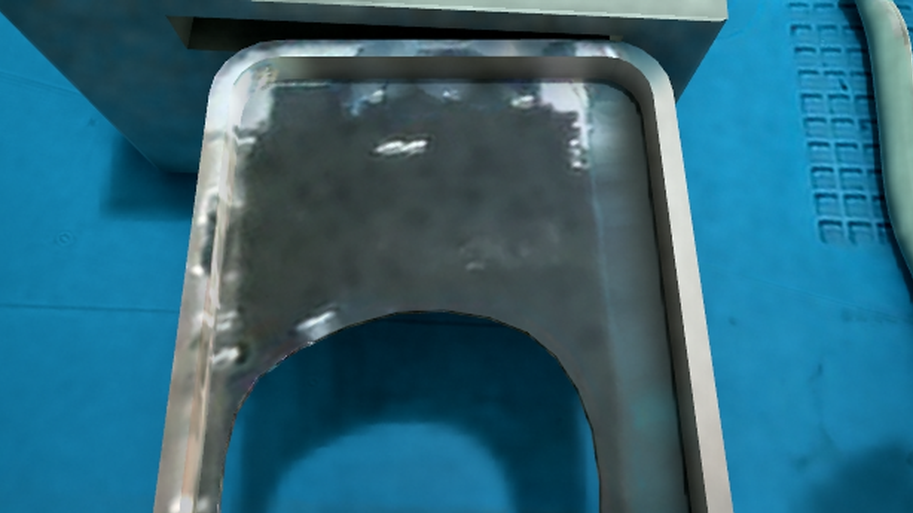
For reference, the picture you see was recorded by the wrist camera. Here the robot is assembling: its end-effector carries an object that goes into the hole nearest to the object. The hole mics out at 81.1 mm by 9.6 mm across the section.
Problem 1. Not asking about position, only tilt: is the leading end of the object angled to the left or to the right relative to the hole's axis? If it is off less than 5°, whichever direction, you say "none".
none

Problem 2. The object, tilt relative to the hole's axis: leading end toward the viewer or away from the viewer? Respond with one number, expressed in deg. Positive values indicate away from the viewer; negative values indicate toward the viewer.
2

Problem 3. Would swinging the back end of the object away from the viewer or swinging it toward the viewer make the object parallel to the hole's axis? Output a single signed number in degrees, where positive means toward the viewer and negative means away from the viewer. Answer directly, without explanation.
-2
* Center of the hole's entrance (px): (396, 42)
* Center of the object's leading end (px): (442, 54)
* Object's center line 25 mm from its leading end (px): (443, 177)
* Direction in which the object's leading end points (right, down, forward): [-0.01, -0.94, 0.33]
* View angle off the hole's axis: 54°
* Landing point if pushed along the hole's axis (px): (443, 44)
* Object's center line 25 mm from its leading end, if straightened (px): (434, 178)
